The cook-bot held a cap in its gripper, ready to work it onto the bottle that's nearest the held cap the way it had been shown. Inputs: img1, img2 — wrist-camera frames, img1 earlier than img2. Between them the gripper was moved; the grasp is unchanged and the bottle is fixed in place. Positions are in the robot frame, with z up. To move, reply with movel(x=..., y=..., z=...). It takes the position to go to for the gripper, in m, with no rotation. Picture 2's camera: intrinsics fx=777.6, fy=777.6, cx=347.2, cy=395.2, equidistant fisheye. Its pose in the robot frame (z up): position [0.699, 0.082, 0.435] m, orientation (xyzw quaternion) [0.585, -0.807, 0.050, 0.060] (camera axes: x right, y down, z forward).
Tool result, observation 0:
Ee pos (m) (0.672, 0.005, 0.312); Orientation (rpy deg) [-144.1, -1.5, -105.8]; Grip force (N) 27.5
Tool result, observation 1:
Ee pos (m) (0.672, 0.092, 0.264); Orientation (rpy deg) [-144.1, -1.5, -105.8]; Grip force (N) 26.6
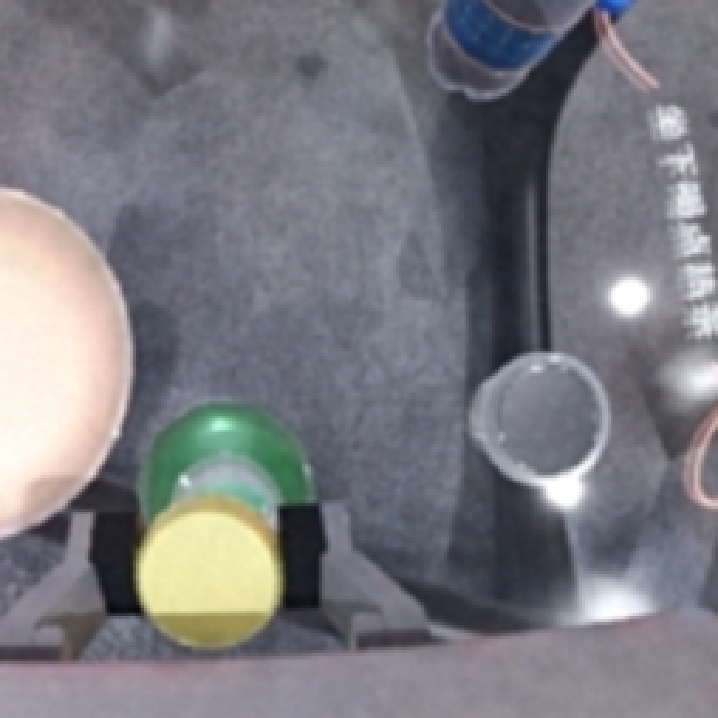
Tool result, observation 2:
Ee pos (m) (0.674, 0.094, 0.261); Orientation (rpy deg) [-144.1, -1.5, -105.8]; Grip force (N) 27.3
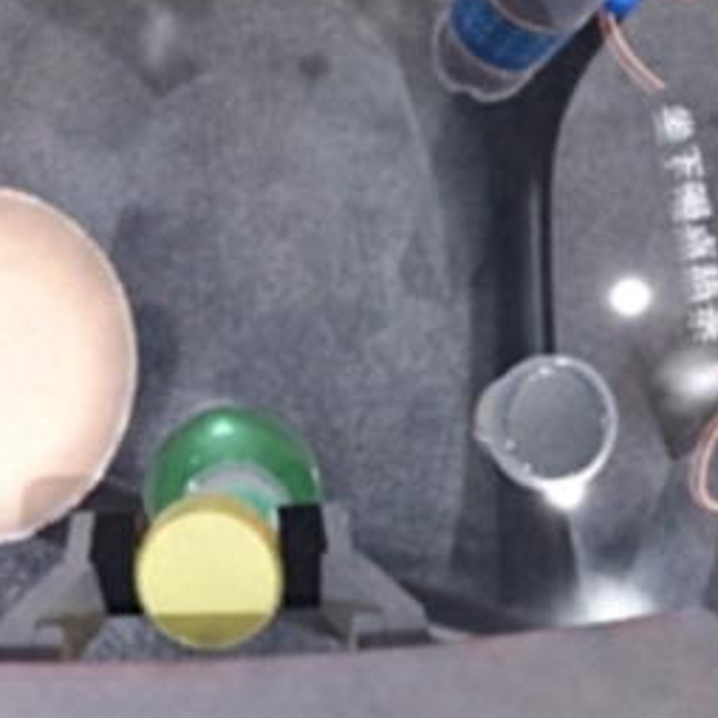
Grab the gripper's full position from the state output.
(0.674, 0.094, 0.261)

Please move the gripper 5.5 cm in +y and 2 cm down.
movel(x=0.674, y=0.149, z=0.241)

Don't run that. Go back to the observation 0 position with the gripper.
movel(x=0.672, y=0.005, z=0.312)
